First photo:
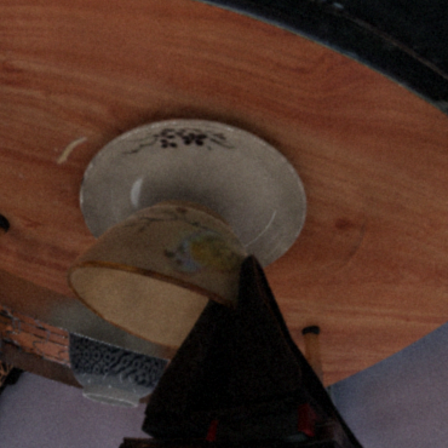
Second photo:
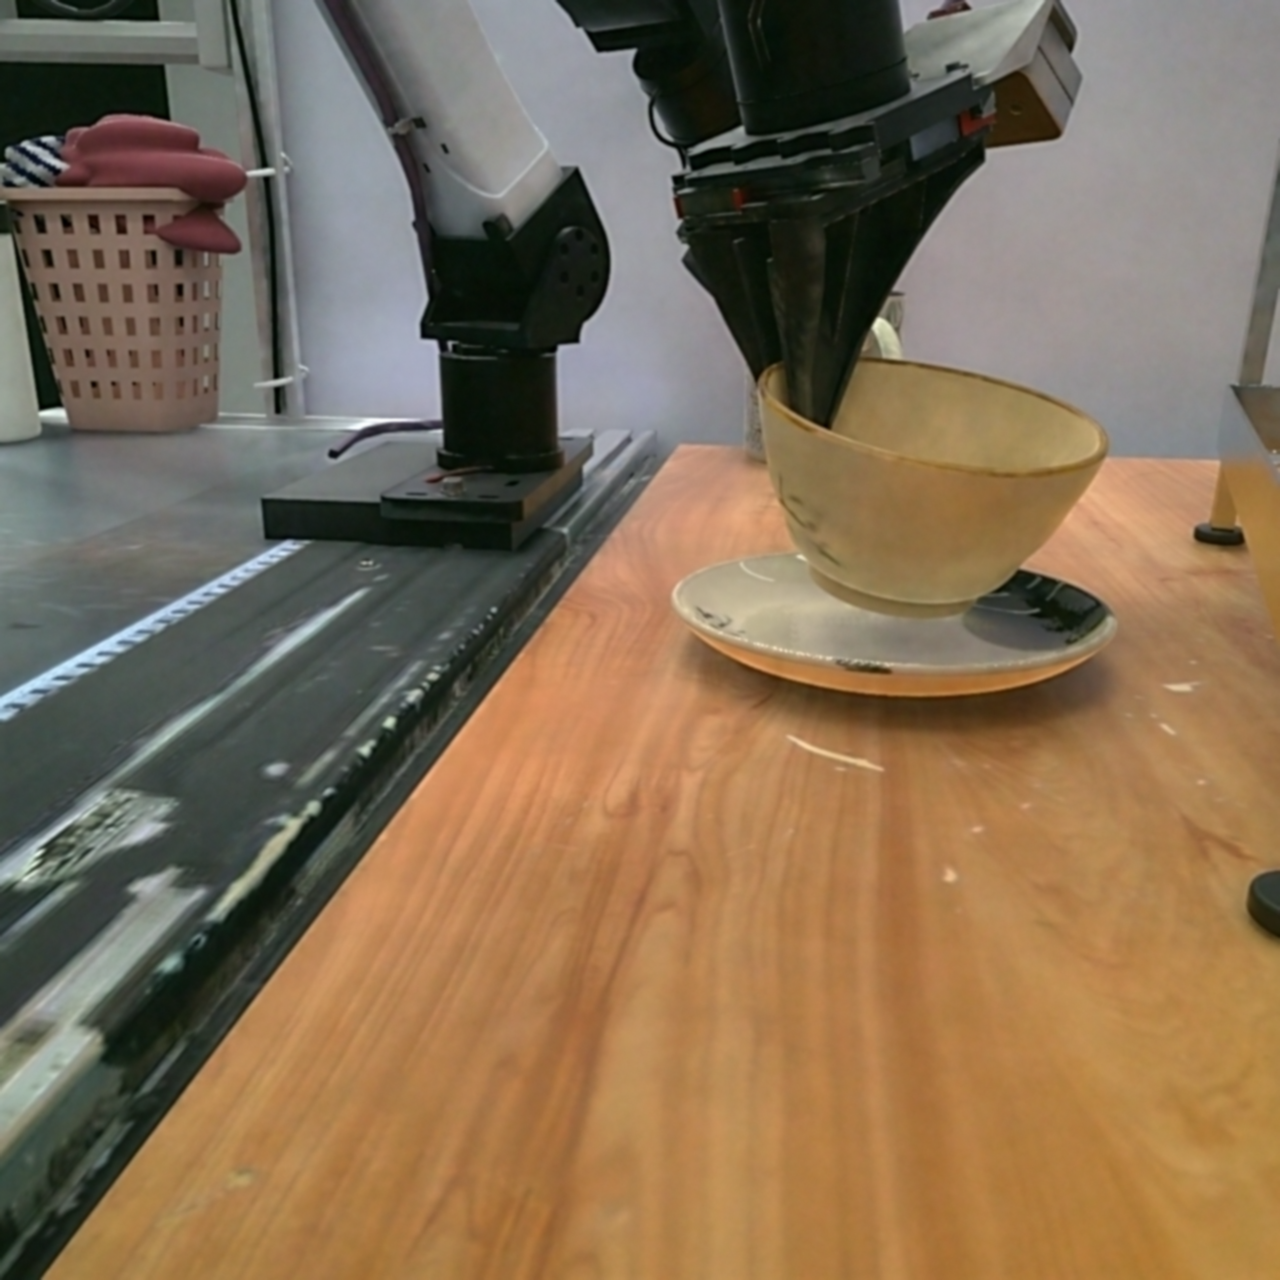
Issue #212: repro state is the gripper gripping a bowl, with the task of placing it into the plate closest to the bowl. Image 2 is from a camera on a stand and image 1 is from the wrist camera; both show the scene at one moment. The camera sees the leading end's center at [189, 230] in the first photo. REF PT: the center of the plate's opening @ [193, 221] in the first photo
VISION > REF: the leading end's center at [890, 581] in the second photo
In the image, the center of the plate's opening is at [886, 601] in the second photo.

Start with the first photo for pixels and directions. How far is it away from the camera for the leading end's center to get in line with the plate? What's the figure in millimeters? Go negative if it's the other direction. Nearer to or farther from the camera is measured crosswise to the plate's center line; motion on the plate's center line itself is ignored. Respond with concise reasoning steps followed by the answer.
The first photo: leading end at [189, 230], plate at [193, 221]
The second photo: leading end at [890, 581], plate at [886, 601]
Let g be the gap along the axis, d the offset away from the first photo's camera, and s the offset to the right in the first photo
s ≈ -1.7 mm
In the first photo it looks 5.9 mm out along the axis: 0.74 g + 0.67 d = 5.9
In the second photo it looks 0.8 mm across the axis (right is positive): 0.97 d - 0.25 s = 0.8
Solving: g = 7.6 mm, d = 0.4 mm
=> -0.4
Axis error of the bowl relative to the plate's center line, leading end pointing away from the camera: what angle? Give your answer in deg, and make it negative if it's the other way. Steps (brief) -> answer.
Leading end at [189, 230]
50 mm back along its center line: [167, 299]
If it were straight, that would be at [182, 299]
The difference has a component of 3.7 px further from the camera
At about 0.83 px/mm, that's 3.7 / 0.83 = 4.5 mm
Its rear end leans asin(4.5 / 50) = 5° that way, so its leading end points nearer to the camera
=> -5
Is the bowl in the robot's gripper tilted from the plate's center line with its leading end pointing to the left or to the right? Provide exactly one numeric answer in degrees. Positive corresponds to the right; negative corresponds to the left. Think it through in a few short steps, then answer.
Leading end at [189, 230]
50 mm back along its center line: [167, 299]
If it were straight, that would be at [182, 299]
The difference has a component of 15.5 px to the left
At about 1.8 px/mm, that's 15.5 / 1.8 = 8.6 mm
Its rear end leans asin(8.6 / 50) = 10° that way, so its leading end points to the right
=> 10
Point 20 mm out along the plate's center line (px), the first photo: [190, 245]
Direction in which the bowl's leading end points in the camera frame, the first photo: [0.23, -0.73, 0.64]
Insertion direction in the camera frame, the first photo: [0.05, -0.70, 0.71]
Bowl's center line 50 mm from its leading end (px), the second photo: [920, 444]
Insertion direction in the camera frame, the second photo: [-0.01, 0.95, 0.31]
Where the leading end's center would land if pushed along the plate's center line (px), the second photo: [889, 602]
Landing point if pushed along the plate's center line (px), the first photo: [190, 221]
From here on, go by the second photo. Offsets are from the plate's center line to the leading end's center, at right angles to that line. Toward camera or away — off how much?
1.5 mm toward the camera.
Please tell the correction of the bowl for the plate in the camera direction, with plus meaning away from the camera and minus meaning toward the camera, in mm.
+1.5 mm
